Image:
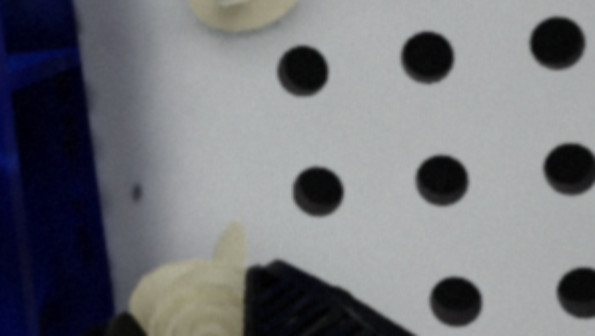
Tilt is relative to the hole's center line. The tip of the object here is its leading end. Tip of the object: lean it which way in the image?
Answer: Right
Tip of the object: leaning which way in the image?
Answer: Left
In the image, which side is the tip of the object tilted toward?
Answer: Left
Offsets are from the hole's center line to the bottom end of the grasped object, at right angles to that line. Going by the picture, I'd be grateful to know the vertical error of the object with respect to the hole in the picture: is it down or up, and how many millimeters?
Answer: Up, 8.2 mm
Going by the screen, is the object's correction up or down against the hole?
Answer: The correction is down on the screen.
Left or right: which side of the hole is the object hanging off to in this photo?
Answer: left
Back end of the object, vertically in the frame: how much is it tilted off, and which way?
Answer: 12°, down
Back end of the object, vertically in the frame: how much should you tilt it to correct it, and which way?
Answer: 12°, up
